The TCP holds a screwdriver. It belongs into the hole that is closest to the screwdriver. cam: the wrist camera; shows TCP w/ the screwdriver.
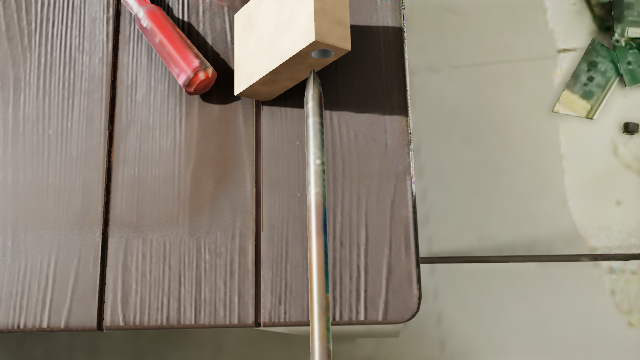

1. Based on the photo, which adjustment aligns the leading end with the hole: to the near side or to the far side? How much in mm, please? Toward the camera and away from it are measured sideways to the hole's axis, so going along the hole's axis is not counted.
Far side, 1.7 mm

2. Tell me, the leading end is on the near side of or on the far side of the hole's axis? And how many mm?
Near side, 1.7 mm

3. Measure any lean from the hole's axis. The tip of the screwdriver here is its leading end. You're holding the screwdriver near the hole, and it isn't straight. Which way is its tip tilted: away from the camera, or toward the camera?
away

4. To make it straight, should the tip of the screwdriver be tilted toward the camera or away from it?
The tip should be tilted 4° toward the camera.

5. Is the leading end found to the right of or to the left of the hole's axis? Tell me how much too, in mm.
Left, 3.0 mm
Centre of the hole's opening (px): (322, 53)
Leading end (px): (313, 69)
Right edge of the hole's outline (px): (332, 53)
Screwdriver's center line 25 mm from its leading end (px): (315, 144)
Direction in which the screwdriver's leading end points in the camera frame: [-0.03, -0.95, 0.30]
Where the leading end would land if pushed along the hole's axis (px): (312, 51)
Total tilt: 4°
